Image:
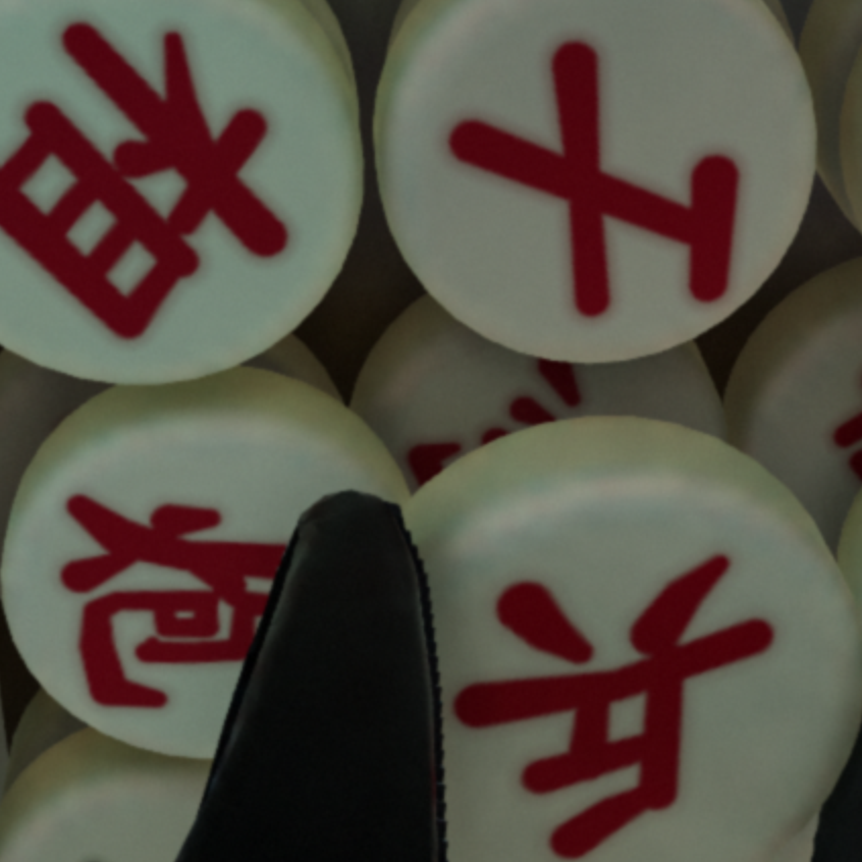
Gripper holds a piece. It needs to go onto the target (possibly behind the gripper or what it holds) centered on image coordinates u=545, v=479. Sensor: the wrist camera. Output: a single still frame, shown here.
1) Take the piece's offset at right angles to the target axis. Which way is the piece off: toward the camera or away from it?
Toward the camera, 8.2 mm.
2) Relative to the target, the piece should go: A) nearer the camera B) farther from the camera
B
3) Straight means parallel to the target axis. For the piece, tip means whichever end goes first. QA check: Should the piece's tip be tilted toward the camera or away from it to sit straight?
The tip should be tilted 4° toward the camera.
